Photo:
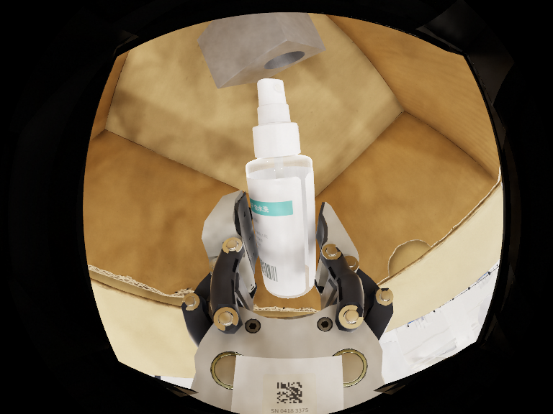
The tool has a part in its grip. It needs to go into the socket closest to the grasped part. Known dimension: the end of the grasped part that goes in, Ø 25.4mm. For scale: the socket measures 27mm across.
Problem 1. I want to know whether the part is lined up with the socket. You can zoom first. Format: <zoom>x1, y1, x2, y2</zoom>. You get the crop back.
<zoom>140, 40, 370, 270</zoom>
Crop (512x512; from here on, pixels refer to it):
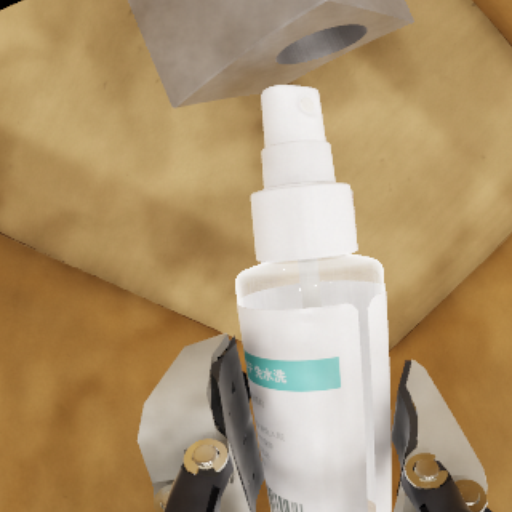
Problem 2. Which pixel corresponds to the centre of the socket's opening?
(321, 45)
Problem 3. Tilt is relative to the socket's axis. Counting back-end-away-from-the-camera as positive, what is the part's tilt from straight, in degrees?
-7 degrees
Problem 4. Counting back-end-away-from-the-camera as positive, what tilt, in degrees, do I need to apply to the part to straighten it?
7 degrees
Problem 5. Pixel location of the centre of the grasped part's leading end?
(289, 90)
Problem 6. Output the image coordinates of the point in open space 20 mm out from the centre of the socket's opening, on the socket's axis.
(347, 106)
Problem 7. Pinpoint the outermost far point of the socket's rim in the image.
(324, 56)
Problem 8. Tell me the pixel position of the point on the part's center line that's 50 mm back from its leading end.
(308, 274)
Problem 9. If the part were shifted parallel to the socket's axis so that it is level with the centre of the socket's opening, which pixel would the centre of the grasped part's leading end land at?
(273, 52)
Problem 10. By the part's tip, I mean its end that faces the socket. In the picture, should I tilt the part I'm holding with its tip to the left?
Yes
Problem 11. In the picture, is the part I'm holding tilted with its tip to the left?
No
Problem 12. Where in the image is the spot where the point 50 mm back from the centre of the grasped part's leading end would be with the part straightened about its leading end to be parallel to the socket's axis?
(356, 261)
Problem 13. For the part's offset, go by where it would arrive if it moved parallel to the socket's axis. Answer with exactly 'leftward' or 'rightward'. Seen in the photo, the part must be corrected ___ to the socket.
rightward
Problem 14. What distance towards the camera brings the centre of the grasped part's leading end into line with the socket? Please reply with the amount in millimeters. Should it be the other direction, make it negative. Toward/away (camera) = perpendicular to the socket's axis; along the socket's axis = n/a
-9.4
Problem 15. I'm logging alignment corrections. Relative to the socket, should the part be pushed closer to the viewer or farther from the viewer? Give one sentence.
It should be pushed farther from the viewer.
